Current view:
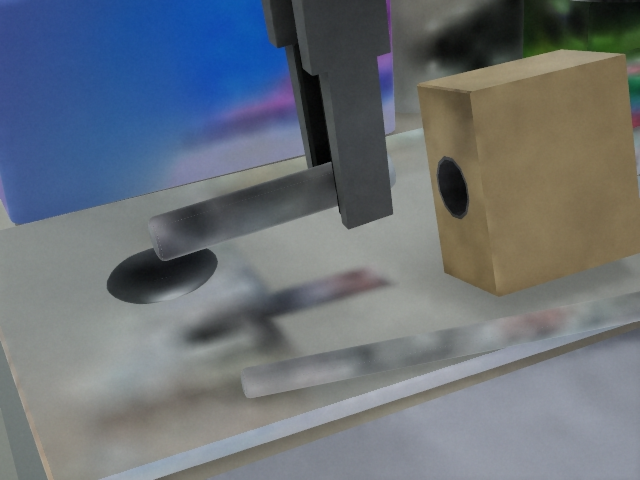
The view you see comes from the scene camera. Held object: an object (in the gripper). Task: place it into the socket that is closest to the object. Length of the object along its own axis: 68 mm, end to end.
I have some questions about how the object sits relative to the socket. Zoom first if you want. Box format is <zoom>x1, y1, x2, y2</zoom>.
<zoom>210, 0, 520, 310</zoom>
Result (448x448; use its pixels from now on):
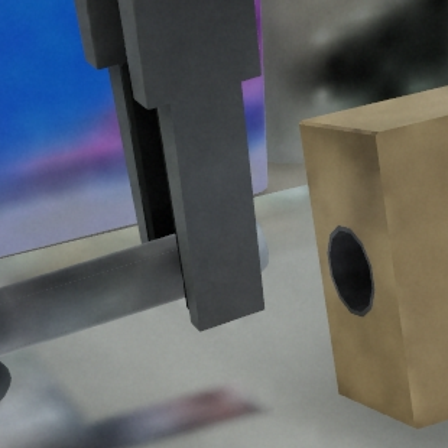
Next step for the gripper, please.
Swing the object's rear end 3° toward the top of the picture and 3° toward the viewer, pivoting on its leading end. Move the object 10.2 mm toward the bottom of the picture and 2.0 mm away from the viewer. Then push it straight in.
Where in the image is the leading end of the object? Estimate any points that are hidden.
[257, 241]
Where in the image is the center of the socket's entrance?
[350, 271]
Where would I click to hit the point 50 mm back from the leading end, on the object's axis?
[10, 318]
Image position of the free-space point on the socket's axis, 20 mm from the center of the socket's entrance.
[258, 296]
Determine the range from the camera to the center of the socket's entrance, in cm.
33.0 cm
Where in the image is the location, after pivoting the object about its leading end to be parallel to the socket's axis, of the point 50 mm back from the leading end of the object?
[9, 306]
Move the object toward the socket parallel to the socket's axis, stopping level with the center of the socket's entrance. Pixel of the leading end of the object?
[341, 219]
